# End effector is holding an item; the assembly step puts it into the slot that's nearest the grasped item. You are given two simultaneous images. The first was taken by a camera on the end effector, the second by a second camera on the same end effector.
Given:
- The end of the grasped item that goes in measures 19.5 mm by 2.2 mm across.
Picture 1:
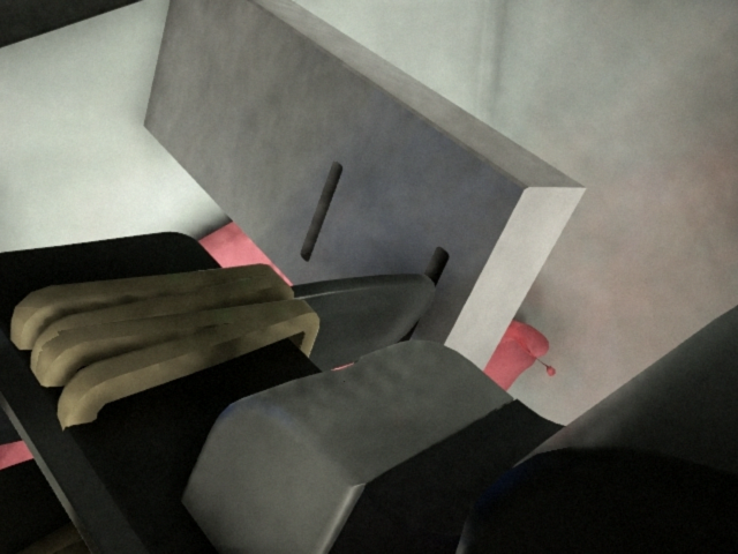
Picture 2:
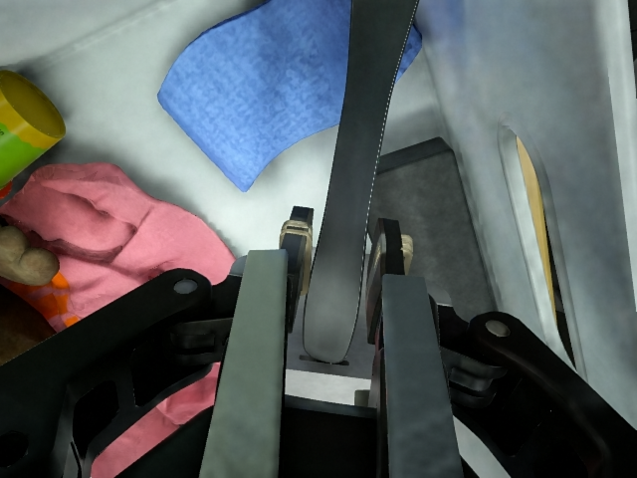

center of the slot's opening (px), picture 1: (418, 302)
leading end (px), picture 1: (417, 312)
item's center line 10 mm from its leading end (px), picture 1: (373, 321)
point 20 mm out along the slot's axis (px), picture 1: (322, 319)
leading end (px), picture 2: (322, 360)
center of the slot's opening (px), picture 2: (323, 360)
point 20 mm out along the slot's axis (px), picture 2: (330, 320)
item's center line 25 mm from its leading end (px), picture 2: (331, 309)
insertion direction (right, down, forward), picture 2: [-0.12, 0.89, 0.45]
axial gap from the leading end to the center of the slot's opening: 1.4 mm
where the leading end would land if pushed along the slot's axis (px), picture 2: (322, 362)
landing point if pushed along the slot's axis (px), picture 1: (423, 311)

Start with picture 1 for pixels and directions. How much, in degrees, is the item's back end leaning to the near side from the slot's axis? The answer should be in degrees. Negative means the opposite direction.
1

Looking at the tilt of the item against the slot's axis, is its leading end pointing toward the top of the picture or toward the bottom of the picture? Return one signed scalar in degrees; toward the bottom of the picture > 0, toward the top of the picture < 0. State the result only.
0

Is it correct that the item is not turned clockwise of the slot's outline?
No

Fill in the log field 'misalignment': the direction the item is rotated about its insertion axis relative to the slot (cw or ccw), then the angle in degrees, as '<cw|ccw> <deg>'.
cw 12

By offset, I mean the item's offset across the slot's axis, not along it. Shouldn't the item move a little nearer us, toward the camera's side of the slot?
No

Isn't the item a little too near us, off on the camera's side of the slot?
Yes
